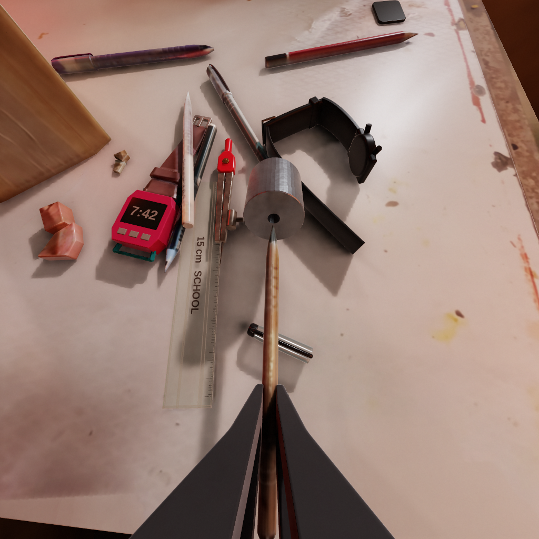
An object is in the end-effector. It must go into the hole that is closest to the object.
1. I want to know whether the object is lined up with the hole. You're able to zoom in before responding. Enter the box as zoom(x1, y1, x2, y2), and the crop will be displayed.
zoom(220, 180, 320, 280)
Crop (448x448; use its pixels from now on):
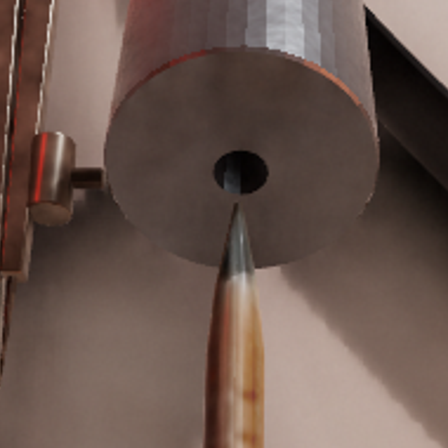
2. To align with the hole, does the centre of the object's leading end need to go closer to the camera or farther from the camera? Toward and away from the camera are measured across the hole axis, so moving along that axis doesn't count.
closer
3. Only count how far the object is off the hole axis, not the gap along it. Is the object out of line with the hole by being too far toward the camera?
No
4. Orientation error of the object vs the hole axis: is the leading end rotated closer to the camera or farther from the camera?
closer
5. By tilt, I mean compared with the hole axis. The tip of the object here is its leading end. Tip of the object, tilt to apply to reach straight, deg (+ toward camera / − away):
-19°
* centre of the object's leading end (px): (238, 204)
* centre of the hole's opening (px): (240, 173)
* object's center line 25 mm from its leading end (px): (234, 383)
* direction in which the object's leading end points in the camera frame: [0.03, -0.95, 0.32]
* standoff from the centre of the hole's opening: 3 mm
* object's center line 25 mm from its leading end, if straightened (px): (233, 349)
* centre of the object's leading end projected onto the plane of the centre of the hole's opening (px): (238, 190)
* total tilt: 19 deg
